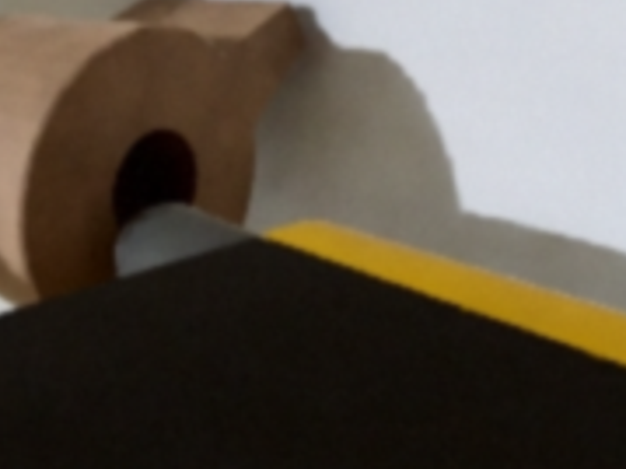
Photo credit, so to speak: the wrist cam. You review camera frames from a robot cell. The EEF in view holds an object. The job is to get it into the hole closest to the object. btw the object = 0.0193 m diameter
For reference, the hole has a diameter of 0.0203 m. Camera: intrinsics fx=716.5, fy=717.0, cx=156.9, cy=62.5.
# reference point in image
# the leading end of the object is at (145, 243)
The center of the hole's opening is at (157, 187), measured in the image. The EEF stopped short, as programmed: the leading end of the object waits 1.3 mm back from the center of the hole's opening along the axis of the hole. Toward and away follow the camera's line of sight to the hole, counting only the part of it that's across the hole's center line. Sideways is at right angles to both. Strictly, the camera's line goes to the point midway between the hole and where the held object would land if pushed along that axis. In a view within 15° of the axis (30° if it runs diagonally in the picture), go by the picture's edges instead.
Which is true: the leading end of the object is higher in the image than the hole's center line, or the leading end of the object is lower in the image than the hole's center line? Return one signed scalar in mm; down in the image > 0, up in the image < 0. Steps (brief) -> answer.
Leading end at (145, 243), hole at (157, 187)
Gap along the axis ≈ 1.3 mm
Pushed straight in, it lands at (140, 241)
Its miss has a component of 55.6 px down in the image
Scale that way ≈ 6.06 px/mm
Offset = 55.6 / 6.06 = 9.2 mm
So: 9.2

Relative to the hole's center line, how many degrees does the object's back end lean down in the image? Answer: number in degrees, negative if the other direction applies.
7

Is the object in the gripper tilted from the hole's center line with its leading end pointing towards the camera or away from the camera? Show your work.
Leading end at (145, 243)
10 mm back along its center line: (178, 265)
If it were straight, that would be at (190, 260)
The difference has a component of 8.2 px towards the camera
At about 4.05 px/mm, that's 8.2 / 4.05 = 2.0 mm
Its back end leans asin(2.0 / 10) = 12° that way, so its leading end points away from the camera
So: away
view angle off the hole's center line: 48°
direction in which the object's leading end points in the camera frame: [-0.52, -0.12, 0.84]
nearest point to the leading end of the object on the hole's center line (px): (162, 189)
